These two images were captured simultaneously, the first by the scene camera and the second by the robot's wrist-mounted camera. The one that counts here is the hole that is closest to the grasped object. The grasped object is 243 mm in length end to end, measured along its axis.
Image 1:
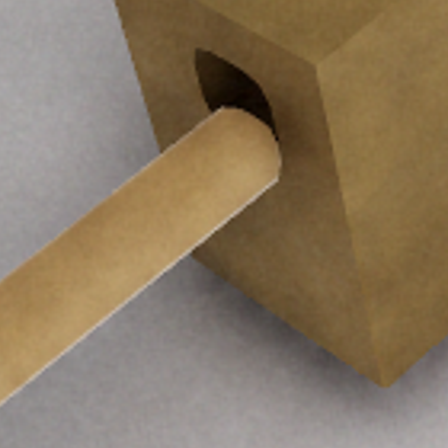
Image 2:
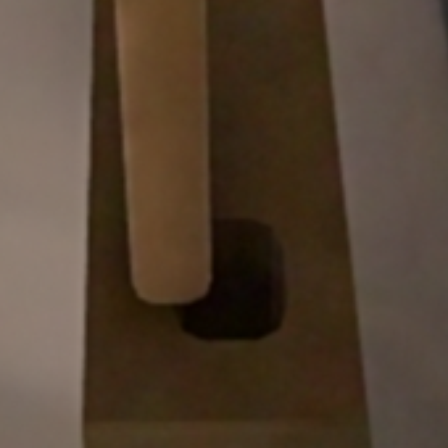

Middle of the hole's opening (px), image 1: [235, 101]
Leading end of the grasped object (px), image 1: [257, 137]
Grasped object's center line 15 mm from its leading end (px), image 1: [132, 236]
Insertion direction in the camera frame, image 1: [0.74, -0.59, 0.33]
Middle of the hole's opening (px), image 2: [228, 277]
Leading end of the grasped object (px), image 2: [171, 266]
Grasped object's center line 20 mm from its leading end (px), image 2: [166, 133]
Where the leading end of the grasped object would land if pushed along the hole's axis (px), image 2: [171, 279]
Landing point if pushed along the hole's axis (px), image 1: [274, 123]

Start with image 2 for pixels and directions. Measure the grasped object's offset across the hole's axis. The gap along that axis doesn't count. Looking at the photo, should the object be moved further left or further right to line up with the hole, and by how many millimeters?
Further right, 5.1 mm

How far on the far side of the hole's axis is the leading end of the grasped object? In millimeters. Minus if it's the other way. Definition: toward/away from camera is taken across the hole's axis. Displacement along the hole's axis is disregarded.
-0.2

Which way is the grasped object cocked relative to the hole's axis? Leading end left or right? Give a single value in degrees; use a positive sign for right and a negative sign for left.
0
